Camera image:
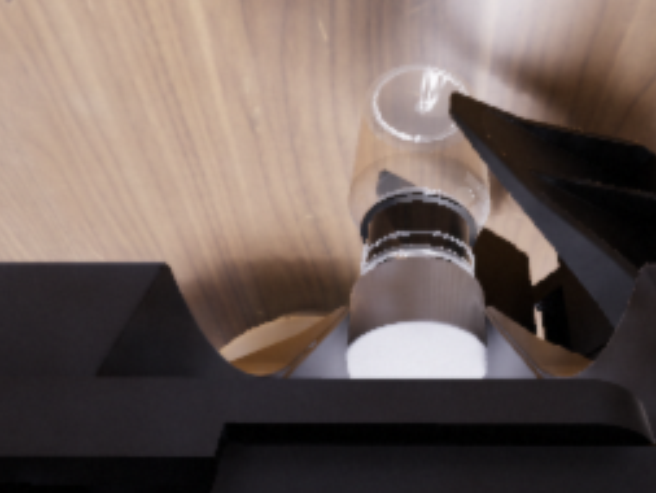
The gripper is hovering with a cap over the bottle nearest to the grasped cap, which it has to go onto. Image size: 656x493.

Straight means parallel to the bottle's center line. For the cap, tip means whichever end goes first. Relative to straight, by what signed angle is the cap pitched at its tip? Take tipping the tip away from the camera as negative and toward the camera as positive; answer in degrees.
-3.1°
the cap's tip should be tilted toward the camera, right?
yes
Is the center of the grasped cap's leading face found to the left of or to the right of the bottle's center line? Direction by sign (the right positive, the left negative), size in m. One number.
0.001
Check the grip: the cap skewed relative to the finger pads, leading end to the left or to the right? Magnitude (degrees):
left, 0.6°
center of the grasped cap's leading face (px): [420, 298]
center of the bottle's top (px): [417, 285]
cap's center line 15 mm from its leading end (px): [420, 353]
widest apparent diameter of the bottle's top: 115 px
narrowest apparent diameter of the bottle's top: 66 px
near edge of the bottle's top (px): [418, 249]
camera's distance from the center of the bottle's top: 17.2 cm
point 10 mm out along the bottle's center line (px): [417, 320]
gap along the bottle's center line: 0.004 m
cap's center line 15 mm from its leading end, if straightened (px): [419, 355]
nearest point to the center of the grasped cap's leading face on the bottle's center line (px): [417, 297]
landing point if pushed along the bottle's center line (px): [420, 285]
